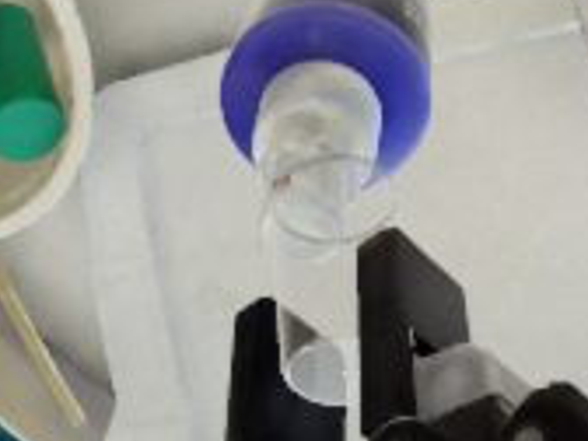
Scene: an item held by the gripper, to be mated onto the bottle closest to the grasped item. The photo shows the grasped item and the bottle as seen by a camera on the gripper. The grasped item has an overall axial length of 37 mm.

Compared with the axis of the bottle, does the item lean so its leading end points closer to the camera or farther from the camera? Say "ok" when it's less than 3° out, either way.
closer
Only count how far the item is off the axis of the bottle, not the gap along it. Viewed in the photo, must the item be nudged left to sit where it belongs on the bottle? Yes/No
Yes
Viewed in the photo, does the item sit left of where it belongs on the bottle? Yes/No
No
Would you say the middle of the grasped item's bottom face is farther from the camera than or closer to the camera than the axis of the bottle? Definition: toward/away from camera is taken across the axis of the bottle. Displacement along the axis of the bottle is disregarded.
closer
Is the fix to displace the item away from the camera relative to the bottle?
Yes
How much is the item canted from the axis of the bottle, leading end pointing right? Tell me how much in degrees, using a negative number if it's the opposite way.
-10
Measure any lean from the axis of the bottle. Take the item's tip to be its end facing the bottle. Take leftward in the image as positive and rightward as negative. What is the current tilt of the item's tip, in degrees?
10°
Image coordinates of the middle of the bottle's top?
[299, 234]
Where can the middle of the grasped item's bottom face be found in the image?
[334, 200]
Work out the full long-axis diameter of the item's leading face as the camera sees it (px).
128
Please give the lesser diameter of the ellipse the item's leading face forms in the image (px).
89
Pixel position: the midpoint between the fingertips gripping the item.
[345, 294]
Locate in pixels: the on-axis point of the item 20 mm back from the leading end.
[342, 288]
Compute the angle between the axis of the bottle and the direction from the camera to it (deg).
36
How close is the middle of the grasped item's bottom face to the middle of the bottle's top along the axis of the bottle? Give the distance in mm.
4 mm
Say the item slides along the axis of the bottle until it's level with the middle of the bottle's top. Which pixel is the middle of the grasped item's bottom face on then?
[336, 187]
